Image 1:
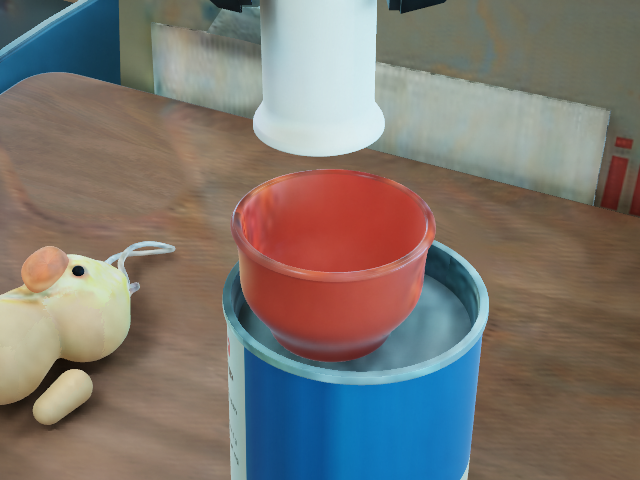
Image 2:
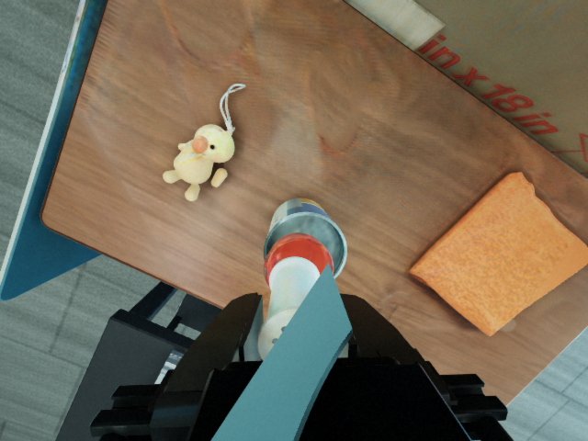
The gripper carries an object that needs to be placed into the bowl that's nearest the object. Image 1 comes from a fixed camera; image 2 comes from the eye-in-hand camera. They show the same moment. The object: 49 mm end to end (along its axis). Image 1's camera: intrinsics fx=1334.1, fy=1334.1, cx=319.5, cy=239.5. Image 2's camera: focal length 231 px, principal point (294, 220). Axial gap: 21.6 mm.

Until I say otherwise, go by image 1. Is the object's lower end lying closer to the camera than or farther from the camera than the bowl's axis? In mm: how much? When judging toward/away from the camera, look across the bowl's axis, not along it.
4.4 mm farther
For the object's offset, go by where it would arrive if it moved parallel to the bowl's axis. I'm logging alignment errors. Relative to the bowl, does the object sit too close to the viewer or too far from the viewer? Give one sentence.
It sits too far from the viewer.
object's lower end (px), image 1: (318, 125)
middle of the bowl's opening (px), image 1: (333, 218)
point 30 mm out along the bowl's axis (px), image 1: (336, 101)
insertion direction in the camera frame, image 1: [-0.02, 0.84, 0.54]
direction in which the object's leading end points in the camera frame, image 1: [0.00, 0.85, 0.53]
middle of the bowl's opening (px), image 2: (298, 270)
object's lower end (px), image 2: (294, 280)
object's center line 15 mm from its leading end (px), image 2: (295, 294)
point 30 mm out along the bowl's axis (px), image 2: (301, 295)
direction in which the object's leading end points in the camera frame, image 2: [-0.01, -0.23, 0.97]
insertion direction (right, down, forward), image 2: [-0.03, -0.24, 0.97]
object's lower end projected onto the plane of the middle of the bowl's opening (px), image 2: (293, 264)
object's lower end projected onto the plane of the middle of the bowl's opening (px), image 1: (317, 208)
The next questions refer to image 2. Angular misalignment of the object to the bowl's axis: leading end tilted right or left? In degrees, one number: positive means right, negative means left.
1.0
